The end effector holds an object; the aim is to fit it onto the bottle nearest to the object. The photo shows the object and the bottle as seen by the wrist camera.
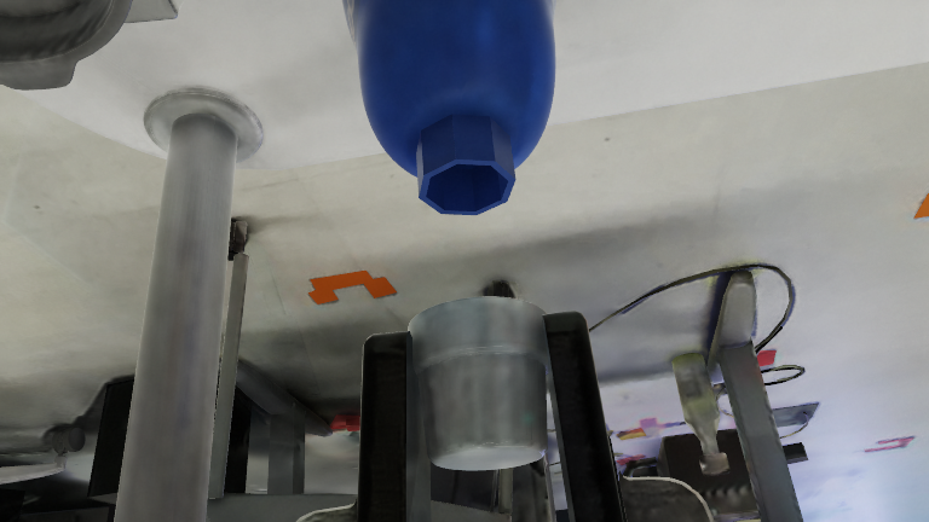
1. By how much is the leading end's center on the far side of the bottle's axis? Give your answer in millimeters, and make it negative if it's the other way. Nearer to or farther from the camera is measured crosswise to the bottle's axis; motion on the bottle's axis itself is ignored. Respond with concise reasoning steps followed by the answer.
Leading end at (478, 323), bottle at (466, 189)
Gap along the axis ≈ 30.4 mm
Pushed straight on, it lands at (465, 184)
Its miss has a component of 5.1 px toward the camera
Scale that way ≈ 3.01 px/mm
Offset = 5.1 / 3.01 = 1.7 mm
=> -1.7

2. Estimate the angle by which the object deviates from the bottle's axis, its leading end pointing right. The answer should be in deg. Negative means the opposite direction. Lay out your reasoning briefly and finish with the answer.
Leading end at (478, 323)
20 mm back along its center line: (487, 437)
If it were straight, that would be at (488, 435)
The difference has a component of 1.0 px left
At about 6.18 px/mm, that's 1.0 / 6.18 = 0.2 mm
Its tail end leans asin(0.2 / 20) = 1° that way, so its leading end points right
=> 1

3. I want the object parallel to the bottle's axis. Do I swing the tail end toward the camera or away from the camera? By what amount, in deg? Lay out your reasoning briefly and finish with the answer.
If it were straight, the object would be seen about 65° from end-on
It's seen about 68° from end-on
Its tail end leans 68 - 65 = 3° away from the camera, so its leading end points toward the camera
=> Toward, 3°

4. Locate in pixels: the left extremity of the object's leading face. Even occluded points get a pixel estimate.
(407, 329)

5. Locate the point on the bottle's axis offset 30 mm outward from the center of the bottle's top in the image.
(478, 325)

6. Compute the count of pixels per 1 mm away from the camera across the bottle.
3.0

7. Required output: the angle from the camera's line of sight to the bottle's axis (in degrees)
54°
